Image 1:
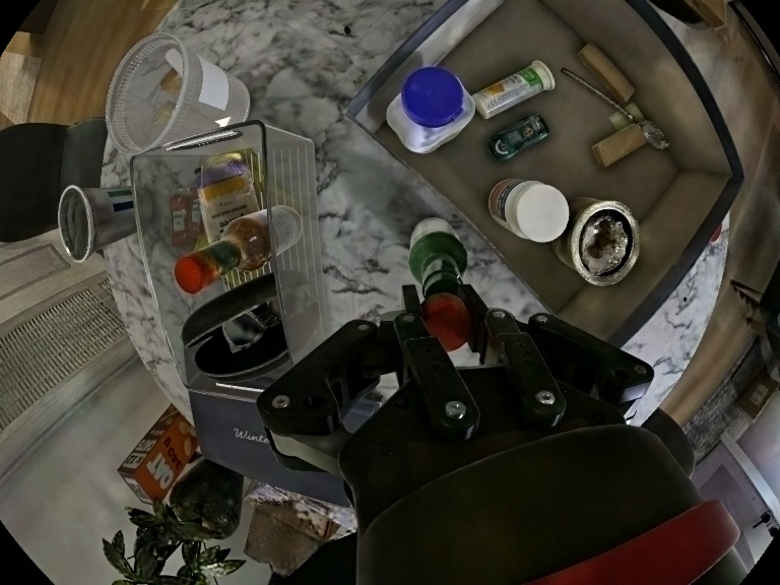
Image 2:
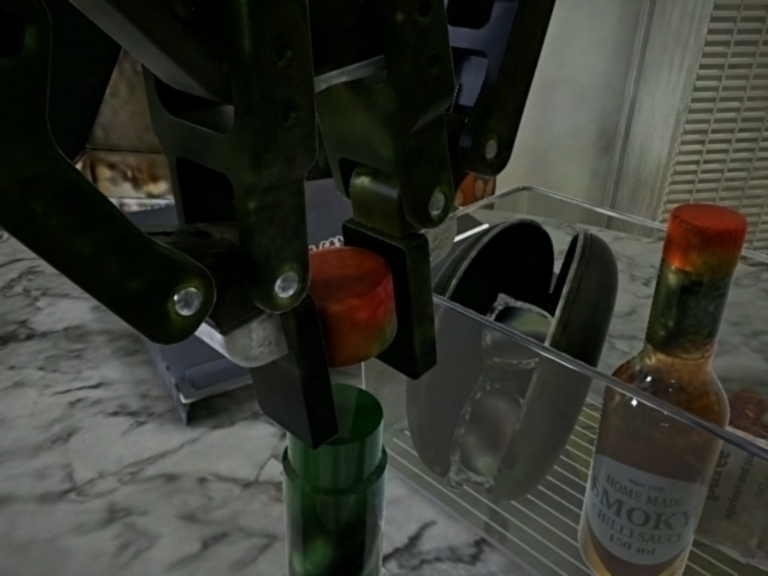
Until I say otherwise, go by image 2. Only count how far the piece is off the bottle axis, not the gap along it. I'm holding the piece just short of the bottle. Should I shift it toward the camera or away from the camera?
I should shift it toward the camera.
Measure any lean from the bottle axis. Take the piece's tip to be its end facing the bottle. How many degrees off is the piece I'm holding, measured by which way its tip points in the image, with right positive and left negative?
8°
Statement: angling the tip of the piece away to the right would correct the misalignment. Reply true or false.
false
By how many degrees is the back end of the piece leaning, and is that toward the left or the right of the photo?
8°, toward the left.
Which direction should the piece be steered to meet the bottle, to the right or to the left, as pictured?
It should be steered to the left.
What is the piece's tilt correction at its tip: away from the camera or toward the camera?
The tip needs 4° toward the camera.
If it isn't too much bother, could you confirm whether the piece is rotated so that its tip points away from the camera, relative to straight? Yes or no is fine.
Yes
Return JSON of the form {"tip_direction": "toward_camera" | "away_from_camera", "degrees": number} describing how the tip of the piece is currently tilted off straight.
{"tip_direction": "away_from_camera", "degrees": 4}
